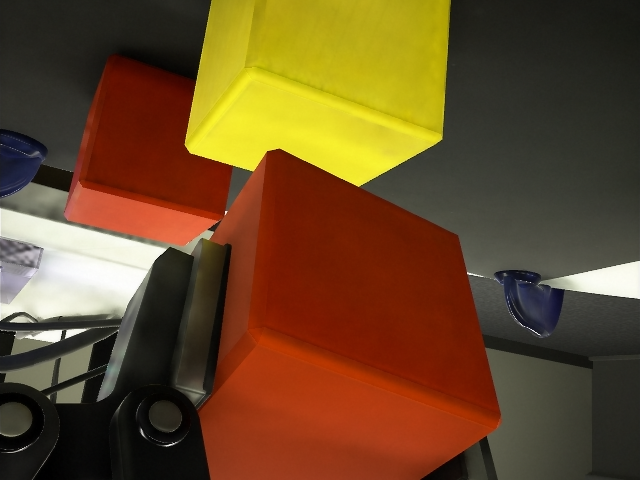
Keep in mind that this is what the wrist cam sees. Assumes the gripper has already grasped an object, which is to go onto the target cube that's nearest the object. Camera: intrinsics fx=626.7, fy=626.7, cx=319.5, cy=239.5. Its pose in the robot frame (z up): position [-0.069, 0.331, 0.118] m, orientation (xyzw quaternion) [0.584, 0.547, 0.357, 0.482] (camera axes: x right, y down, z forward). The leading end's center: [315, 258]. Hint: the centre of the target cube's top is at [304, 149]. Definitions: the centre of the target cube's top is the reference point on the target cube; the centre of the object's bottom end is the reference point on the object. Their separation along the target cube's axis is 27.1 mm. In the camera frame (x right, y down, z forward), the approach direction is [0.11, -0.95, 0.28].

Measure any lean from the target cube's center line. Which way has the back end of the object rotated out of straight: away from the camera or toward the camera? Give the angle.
Toward the camera, 31°

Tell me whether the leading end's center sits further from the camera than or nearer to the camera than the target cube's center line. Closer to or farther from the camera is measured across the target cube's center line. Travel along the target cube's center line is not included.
Further

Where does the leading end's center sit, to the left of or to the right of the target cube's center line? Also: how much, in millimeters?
Right, 5.8 mm

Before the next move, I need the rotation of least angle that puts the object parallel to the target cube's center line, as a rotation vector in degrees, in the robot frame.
[10, 29, 0]

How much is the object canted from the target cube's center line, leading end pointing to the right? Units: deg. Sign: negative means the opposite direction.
-4

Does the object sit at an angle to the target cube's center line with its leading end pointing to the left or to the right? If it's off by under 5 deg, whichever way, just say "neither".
neither

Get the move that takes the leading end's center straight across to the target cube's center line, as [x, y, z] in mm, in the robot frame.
[-3.1, -5.3, 0.0]

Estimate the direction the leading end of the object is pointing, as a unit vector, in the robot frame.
[0.49, -0.16, -0.86]

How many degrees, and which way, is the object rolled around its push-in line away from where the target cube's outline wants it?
2° clockwise.

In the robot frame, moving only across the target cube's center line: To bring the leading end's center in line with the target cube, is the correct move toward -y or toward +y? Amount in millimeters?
-y, 5.3 mm
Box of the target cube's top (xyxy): [183, 75, 443, 198]
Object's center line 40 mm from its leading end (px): [313, 404]
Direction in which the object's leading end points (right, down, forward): [0.00, -0.68, 0.73]
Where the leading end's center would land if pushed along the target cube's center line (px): [327, 155]
